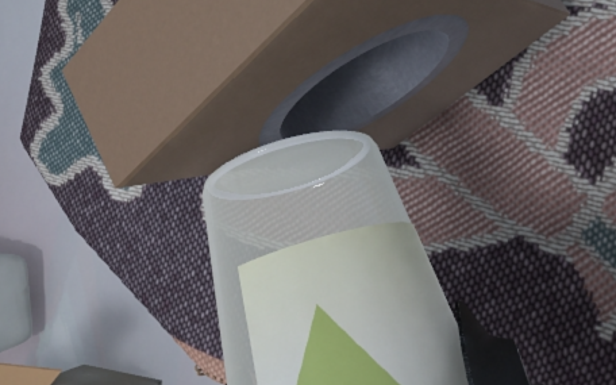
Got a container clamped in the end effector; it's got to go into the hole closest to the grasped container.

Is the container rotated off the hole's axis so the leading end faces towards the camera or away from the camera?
away

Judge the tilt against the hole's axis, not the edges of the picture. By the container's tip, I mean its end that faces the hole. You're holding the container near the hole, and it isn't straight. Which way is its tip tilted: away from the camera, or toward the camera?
away

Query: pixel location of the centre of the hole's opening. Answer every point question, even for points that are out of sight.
x=365, y=90

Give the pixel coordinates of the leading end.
x=286, y=163

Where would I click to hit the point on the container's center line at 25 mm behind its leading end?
x=309, y=239

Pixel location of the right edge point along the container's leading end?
x=367, y=135

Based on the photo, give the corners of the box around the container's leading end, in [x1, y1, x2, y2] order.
[202, 126, 367, 195]

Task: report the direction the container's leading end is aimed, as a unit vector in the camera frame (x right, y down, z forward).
[-0.30, -0.89, 0.34]

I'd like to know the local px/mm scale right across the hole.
3.1

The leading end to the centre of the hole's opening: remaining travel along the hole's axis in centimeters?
0.79 cm

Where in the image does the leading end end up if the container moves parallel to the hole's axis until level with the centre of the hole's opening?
x=274, y=142

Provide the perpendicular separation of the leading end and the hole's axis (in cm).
3.33
